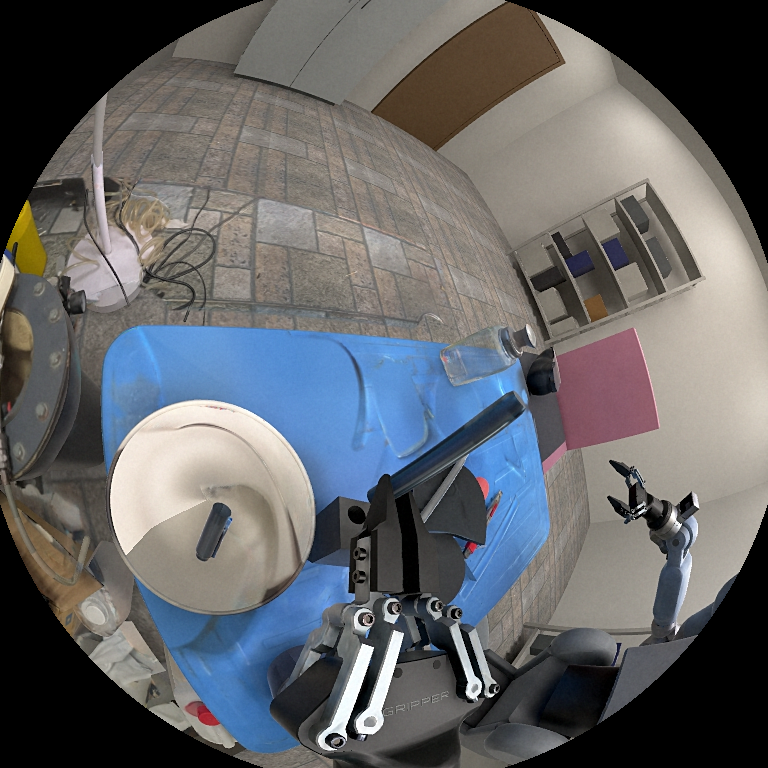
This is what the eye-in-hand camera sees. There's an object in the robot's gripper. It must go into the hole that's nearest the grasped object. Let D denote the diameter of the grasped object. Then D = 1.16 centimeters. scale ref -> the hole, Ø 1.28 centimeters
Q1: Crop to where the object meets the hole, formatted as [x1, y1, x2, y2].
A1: [300, 430, 430, 560]
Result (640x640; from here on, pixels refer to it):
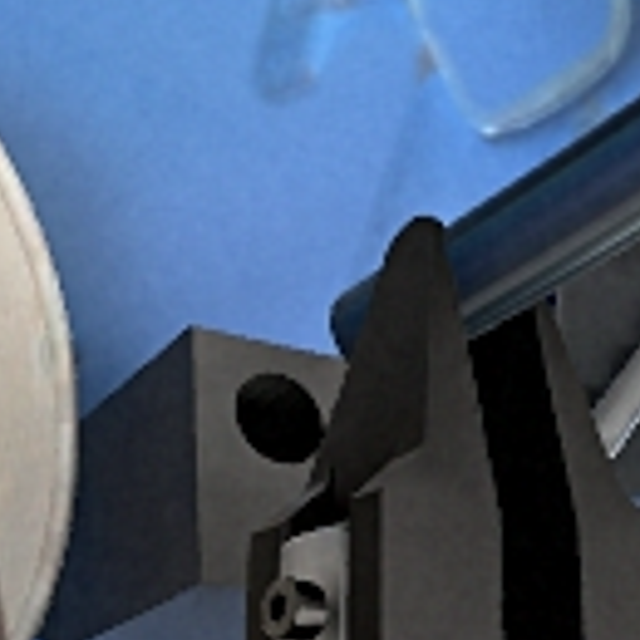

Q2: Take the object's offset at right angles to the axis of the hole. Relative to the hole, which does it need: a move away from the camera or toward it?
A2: away

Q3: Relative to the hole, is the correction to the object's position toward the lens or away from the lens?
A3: Away from the lens

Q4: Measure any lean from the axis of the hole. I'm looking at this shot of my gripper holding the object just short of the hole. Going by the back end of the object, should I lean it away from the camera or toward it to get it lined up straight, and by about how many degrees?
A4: Toward the camera, 2°

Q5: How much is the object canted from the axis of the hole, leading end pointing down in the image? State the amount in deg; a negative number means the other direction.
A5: -4
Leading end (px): [372, 335]
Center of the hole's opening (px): [279, 418]
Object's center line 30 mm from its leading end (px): [561, 219]
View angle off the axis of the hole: 38°
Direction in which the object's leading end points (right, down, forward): [-0.62, 0.62, 0.48]
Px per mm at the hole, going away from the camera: 6.2
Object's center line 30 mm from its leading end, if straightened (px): [542, 204]
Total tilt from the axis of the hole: 5°
